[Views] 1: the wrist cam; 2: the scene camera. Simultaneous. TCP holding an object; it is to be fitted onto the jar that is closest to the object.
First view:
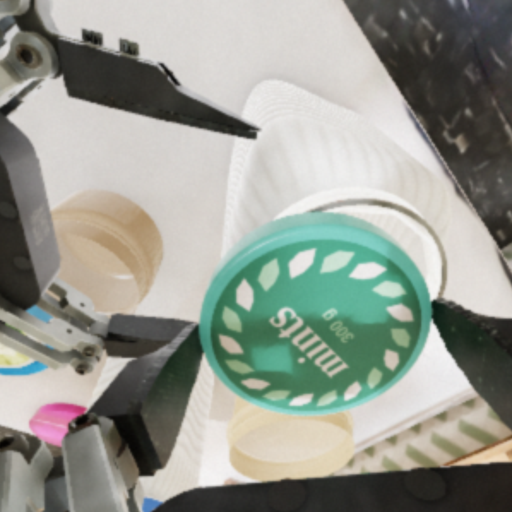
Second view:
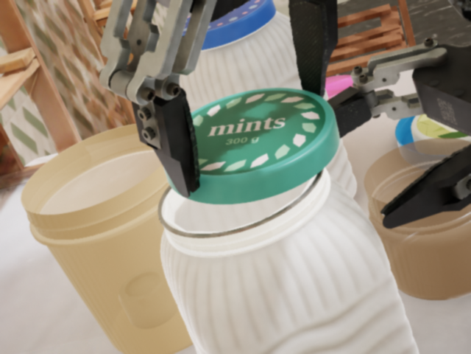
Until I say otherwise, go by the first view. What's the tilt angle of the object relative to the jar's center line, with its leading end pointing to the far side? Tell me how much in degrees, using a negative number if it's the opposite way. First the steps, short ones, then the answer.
If it were straight, the object would be seen about 41° from end-on
It's seen about 34° from end-on
Its rear end leans 41 - 34 = 7° to the near side, so its leading end points to the far side
Answer: 7
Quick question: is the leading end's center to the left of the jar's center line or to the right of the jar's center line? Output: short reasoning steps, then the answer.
Leading end at (313, 322), jar at (345, 302)
Gap along the axis ≈ 8.5 mm
Pushed straight on, it lands at (310, 309)
Its miss has a component of 35.5 px left
Scale that way ≈ 2.37 px/mm
Offset = 35.5 / 2.37 = 15.0 mm
Answer: left
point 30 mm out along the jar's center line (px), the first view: (362, 351)
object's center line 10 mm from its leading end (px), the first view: (315, 336)
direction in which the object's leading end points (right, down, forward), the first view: [-0.05, -0.59, 0.80]
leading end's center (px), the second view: (251, 151)
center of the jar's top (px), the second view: (239, 182)
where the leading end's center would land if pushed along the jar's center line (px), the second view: (256, 166)
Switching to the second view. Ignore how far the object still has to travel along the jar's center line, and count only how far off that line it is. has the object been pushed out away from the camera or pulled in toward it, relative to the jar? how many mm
pushed out away from the camera, 10.2 mm
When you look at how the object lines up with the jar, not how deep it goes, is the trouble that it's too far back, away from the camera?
Yes
